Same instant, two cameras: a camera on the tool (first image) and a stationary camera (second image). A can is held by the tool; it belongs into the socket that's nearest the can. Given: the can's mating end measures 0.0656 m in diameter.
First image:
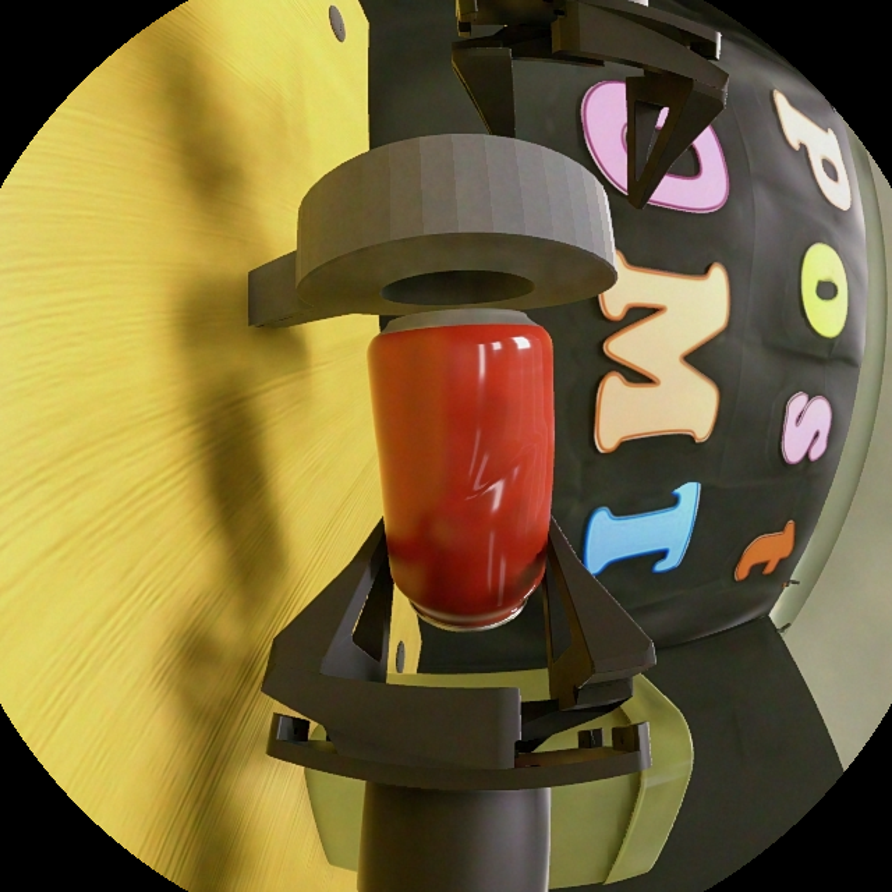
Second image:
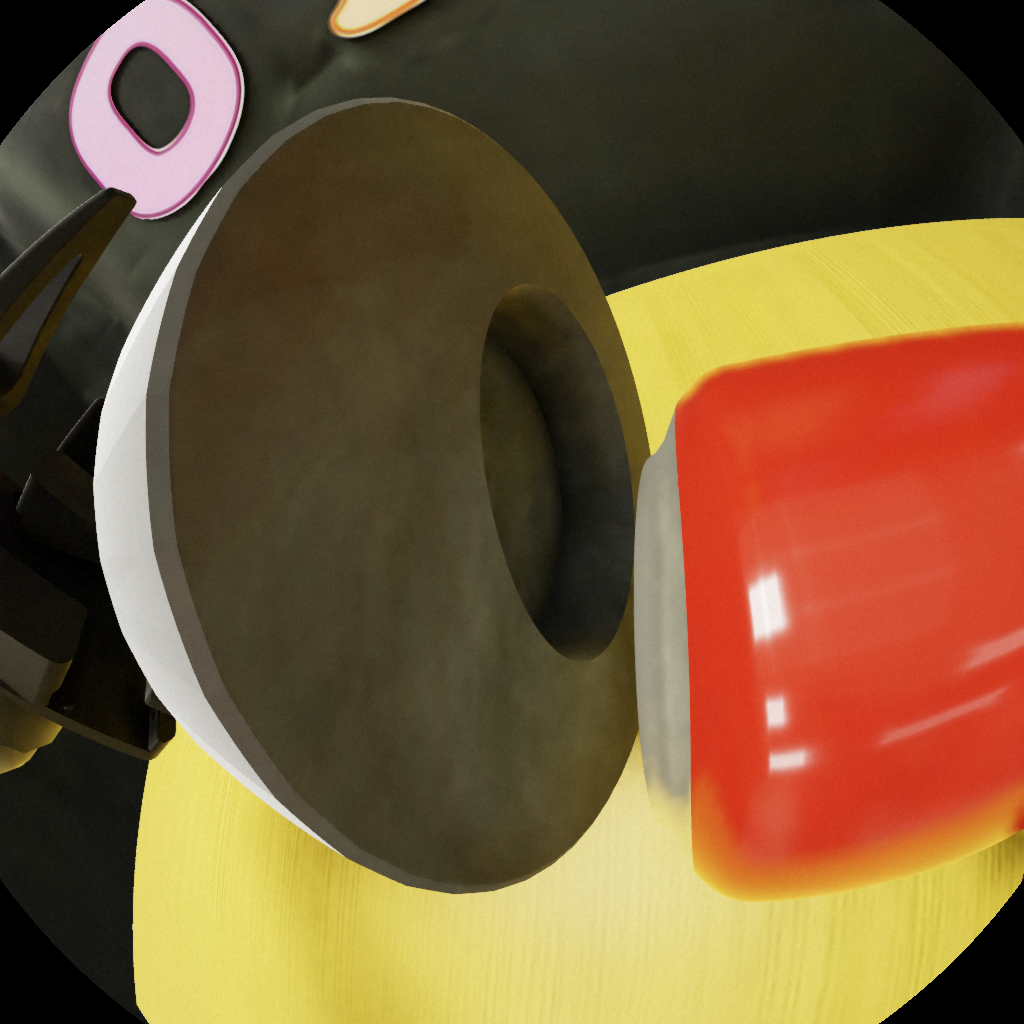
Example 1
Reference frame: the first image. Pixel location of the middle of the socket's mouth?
(457, 291)
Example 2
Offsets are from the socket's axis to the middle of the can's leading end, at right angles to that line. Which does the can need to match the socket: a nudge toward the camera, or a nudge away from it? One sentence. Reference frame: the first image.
It needs a nudge away from the camera.
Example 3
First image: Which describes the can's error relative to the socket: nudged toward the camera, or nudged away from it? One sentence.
It's nudged toward the camera.
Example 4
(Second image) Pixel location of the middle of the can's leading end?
(673, 640)
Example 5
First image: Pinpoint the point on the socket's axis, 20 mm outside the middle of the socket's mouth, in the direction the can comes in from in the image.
(459, 334)
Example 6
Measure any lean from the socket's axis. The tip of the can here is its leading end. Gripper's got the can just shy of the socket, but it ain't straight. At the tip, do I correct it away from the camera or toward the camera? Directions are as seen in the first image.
Away
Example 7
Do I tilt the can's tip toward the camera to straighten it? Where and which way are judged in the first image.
No.
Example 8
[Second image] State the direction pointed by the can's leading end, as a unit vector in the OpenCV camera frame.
[-0.87, 0.15, 0.46]
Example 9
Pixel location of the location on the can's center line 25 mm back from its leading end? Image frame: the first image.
(460, 385)
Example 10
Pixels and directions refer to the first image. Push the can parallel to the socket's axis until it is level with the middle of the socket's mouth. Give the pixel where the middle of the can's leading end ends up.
(455, 271)
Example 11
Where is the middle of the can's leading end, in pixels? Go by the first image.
(457, 316)
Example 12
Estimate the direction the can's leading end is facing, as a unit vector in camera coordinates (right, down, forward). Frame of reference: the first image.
[-0.05, -0.97, -0.26]
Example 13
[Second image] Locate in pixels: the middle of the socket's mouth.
(585, 467)
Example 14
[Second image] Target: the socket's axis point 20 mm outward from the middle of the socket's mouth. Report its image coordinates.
(693, 451)
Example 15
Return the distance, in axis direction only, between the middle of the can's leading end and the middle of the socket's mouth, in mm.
16.7 mm
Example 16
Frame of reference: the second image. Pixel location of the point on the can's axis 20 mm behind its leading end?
(821, 623)
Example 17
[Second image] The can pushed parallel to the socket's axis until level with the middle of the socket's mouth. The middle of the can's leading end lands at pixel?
(559, 640)
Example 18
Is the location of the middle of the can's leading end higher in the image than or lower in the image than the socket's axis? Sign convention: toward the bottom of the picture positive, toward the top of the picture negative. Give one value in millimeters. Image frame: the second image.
27.6
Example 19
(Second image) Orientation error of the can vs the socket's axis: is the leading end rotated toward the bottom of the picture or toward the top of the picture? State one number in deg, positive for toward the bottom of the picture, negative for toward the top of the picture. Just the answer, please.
2
